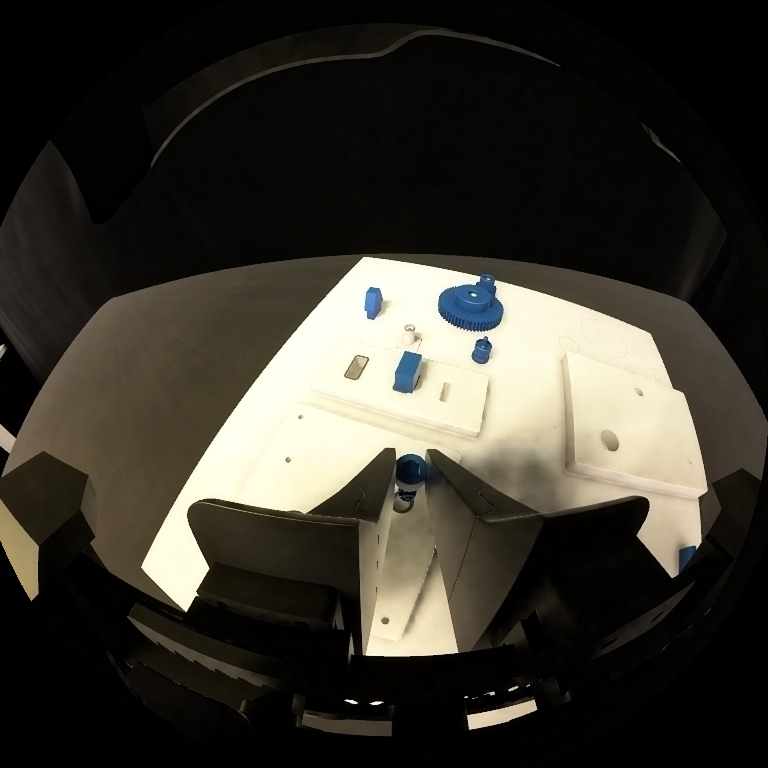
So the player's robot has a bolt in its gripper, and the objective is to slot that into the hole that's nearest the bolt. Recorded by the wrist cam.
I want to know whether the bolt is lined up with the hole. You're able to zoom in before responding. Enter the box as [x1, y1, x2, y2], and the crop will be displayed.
[370, 440, 470, 540]
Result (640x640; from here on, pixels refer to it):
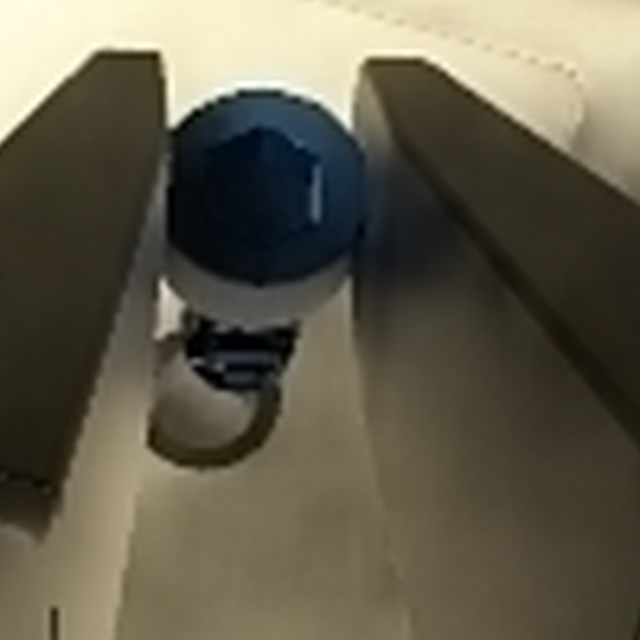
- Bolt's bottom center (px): (238, 339)
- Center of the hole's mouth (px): (203, 397)
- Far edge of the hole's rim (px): (210, 346)
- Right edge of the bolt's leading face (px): (296, 346)
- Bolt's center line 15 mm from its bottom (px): (249, 265)
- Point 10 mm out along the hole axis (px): (207, 362)
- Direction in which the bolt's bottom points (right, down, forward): [0.02, 0.65, 0.76]
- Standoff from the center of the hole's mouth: 21.8 mm
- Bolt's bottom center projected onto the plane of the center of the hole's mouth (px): (225, 418)
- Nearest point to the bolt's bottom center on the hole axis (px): (213, 315)
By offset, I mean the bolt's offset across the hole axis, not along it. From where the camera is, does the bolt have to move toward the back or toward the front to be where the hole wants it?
back
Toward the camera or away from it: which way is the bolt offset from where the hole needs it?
Toward
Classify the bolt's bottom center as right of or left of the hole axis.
Right
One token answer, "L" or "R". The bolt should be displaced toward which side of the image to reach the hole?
L
